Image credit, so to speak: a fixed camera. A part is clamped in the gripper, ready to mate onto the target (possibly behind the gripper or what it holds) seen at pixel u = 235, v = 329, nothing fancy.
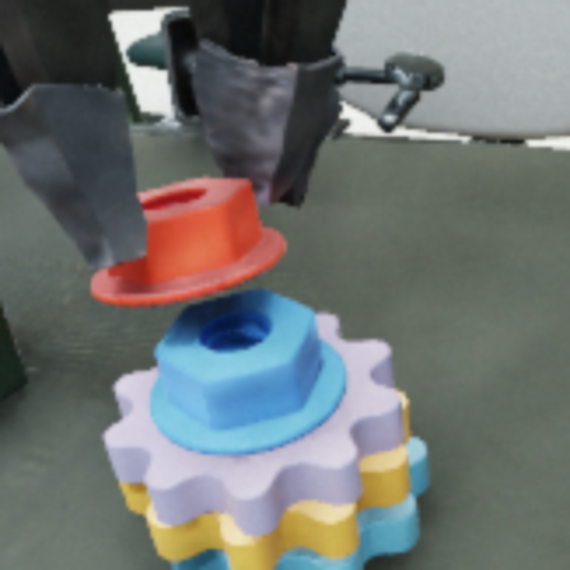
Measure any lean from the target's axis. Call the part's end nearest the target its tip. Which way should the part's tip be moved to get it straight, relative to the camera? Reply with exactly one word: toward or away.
away
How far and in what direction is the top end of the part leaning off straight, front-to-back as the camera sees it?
12.0° away from the camera
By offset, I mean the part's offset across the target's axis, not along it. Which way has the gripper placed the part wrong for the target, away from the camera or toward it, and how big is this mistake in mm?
Away from the camera, 12.7 mm.
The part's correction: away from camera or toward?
Toward the camera.
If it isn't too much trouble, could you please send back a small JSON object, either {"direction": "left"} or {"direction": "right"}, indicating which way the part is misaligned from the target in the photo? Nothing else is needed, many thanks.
{"direction": "left"}
